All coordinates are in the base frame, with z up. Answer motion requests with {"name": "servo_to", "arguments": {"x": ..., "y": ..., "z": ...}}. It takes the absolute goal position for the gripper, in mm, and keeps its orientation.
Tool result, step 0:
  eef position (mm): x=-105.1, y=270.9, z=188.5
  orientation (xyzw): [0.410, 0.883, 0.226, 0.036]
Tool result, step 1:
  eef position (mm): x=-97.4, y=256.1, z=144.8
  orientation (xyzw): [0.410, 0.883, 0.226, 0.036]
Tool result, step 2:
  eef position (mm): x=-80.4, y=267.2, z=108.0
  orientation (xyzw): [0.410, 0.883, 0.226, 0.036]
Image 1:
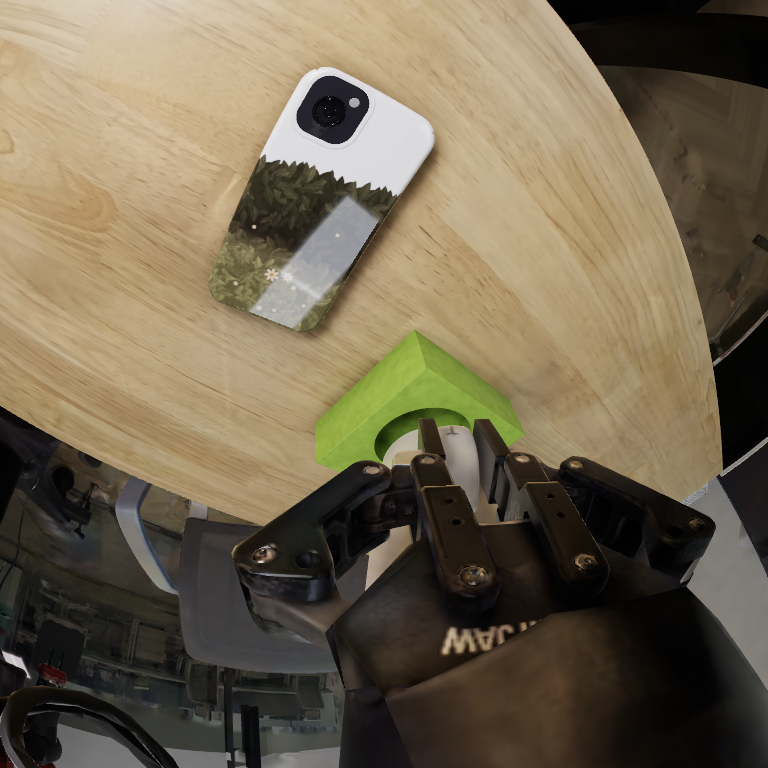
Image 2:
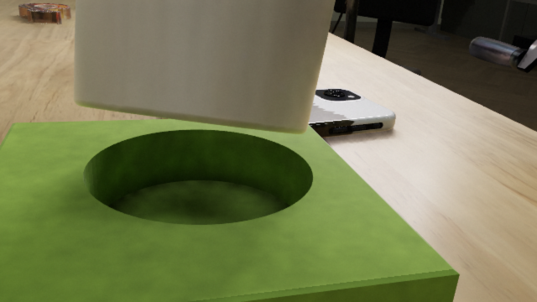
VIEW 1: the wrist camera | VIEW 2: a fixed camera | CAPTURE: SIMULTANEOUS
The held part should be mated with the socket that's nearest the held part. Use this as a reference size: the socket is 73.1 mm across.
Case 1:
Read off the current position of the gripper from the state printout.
x=-80.4, y=267.2, z=108.0
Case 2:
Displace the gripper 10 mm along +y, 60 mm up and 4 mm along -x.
{"name": "servo_to", "arguments": {"x": -84.4, "y": 277.2, "z": 168.0}}
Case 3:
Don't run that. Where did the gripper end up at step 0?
x=-105.1, y=270.9, z=188.5
